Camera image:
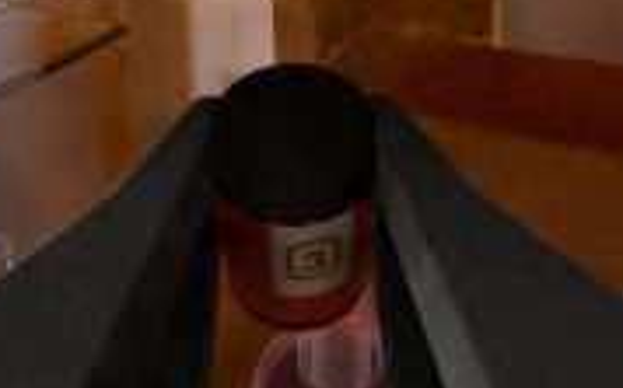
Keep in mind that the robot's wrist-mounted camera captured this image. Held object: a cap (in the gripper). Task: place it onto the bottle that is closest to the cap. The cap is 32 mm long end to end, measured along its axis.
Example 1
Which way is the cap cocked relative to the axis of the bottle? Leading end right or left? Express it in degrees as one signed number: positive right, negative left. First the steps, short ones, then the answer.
Leading end at (297, 260)
30 mm back along its center line: (293, 132)
If it were straight, that would be at (291, 76)
The difference has a component of 3.0 px right
At about 7.53 px/mm, that's 3.0 / 7.53 = 0.4 mm
Its back end leans asin(0.4 / 30) = 1° that way, so its leading end points left
Answer: -1

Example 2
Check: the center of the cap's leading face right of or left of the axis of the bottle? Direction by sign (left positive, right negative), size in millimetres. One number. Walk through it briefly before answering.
Leading end at (297, 260), bottle at (339, 303)
Gap along the axis ≈ 8.1 mm
Pushed straight on, it lands at (298, 305)
Its miss has a component of 40.5 px left
Scale that way ≈ 6.57 px/mm
Offset = 40.5 / 6.57 = 6.2 mm
Answer: 6.2

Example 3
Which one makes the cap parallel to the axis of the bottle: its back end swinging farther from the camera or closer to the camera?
Farther

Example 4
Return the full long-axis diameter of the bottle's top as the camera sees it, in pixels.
86 px

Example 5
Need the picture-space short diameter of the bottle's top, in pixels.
59 px

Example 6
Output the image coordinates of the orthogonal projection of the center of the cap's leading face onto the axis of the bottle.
(338, 258)
